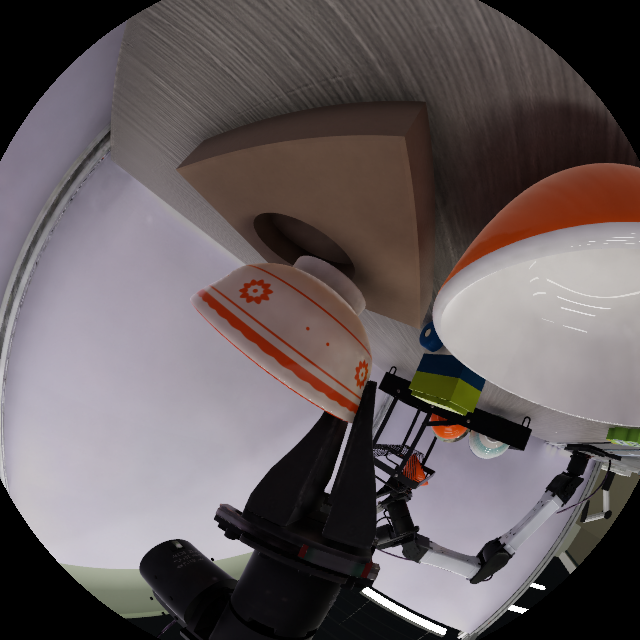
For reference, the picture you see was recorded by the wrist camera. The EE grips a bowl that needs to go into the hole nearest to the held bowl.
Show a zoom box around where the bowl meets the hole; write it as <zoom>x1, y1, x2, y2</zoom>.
<zoom>170, 140, 510, 480</zoom>
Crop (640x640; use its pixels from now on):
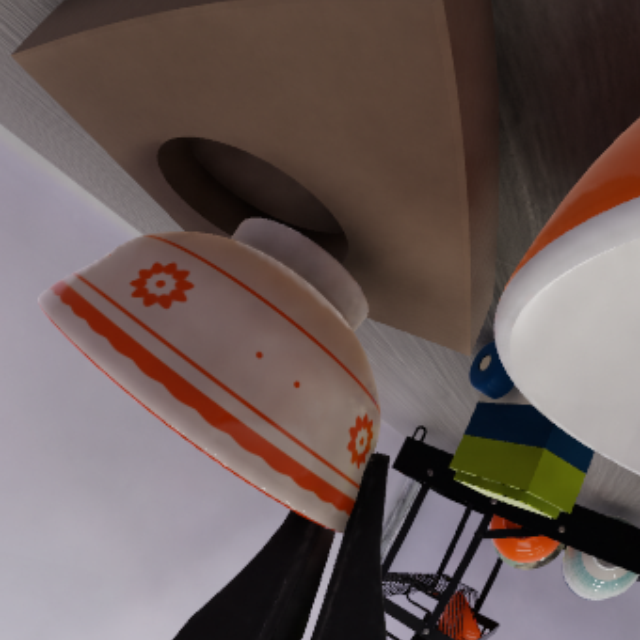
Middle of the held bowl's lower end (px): (303, 270)
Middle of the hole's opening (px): (249, 209)
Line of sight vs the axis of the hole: 69°
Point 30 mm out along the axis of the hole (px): (203, 286)
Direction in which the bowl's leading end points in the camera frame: [0.58, -0.79, 0.19]
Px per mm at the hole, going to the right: 3.0
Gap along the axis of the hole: 9 mm
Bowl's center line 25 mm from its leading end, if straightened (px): (267, 337)
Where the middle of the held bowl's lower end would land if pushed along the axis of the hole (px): (316, 246)
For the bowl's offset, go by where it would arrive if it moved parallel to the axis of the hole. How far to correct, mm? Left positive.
25 mm
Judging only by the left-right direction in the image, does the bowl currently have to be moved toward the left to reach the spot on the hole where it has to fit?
Yes
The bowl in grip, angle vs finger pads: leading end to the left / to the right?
Right
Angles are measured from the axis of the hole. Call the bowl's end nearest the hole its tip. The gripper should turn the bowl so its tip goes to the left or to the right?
So the tip goes to the left.
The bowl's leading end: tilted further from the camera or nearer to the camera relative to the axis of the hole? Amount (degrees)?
1° further
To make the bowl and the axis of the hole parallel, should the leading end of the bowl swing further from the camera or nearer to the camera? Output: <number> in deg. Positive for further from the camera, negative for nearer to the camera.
-1
